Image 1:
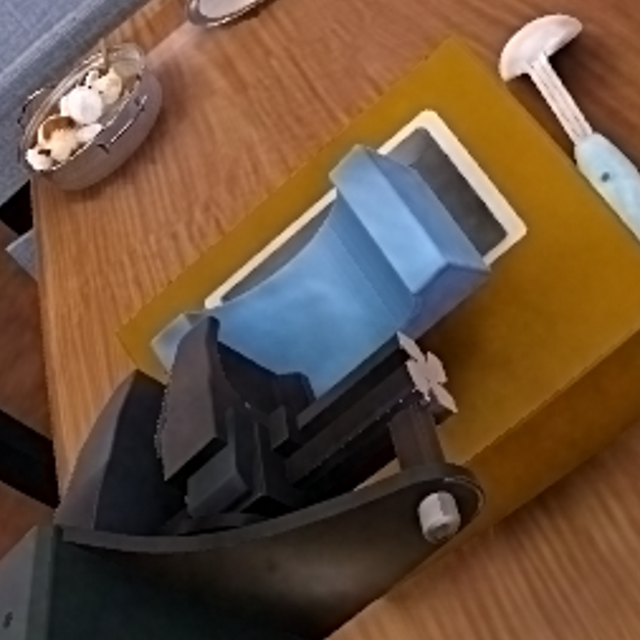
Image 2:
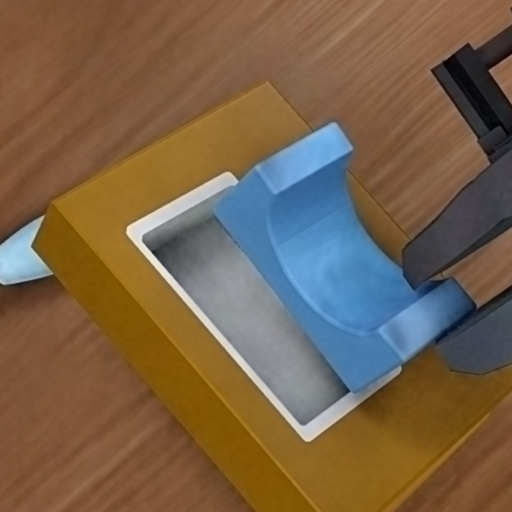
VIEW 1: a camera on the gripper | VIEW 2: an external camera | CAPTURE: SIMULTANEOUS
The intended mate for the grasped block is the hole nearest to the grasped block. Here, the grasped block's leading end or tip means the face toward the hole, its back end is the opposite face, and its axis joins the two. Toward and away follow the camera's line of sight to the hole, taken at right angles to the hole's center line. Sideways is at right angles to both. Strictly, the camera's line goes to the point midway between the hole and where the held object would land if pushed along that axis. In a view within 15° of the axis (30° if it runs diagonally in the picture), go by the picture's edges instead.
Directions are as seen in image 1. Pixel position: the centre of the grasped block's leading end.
[351, 311]

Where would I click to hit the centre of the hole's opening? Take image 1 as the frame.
[357, 268]

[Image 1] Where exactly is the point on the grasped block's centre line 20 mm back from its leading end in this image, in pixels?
[313, 310]

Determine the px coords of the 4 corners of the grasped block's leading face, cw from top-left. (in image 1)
[221, 346], [415, 169], [498, 270], [288, 444]

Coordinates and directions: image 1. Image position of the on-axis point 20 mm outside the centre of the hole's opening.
[332, 258]

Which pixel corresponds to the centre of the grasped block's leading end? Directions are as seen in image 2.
[319, 277]

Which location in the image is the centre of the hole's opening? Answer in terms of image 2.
[266, 301]

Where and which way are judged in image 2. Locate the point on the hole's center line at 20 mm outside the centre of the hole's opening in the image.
[292, 266]

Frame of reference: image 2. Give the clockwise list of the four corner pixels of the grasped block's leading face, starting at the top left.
[209, 210], [285, 162], [424, 342], [354, 399]

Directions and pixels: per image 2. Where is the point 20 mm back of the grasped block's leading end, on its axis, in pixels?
[352, 249]

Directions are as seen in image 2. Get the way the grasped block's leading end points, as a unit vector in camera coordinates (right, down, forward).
[-0.49, 0.41, 0.77]

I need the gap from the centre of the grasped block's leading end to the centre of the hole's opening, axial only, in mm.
12 mm

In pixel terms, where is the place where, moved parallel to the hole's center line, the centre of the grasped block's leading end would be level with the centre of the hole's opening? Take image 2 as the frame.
[303, 297]

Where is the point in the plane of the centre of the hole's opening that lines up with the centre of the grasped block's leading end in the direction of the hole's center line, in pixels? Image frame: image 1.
[365, 314]

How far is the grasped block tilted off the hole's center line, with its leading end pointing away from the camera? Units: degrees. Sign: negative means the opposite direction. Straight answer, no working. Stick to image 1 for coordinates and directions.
-5

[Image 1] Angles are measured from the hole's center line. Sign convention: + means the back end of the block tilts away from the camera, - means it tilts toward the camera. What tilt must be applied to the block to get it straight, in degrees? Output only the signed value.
-5

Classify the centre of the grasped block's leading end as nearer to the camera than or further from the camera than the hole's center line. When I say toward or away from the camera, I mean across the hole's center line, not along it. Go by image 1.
Nearer

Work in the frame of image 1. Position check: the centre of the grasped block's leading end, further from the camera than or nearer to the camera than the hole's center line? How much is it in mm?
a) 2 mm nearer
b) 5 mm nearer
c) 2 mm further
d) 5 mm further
b

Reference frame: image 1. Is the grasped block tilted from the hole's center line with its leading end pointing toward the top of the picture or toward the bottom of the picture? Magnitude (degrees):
Up, 5°

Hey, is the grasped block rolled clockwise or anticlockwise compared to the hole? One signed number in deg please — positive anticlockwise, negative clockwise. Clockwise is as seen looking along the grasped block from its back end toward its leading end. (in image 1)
0

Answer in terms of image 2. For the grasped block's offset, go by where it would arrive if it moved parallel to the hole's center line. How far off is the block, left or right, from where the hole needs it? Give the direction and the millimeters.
7 mm right

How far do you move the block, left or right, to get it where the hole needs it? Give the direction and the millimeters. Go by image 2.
7 mm left
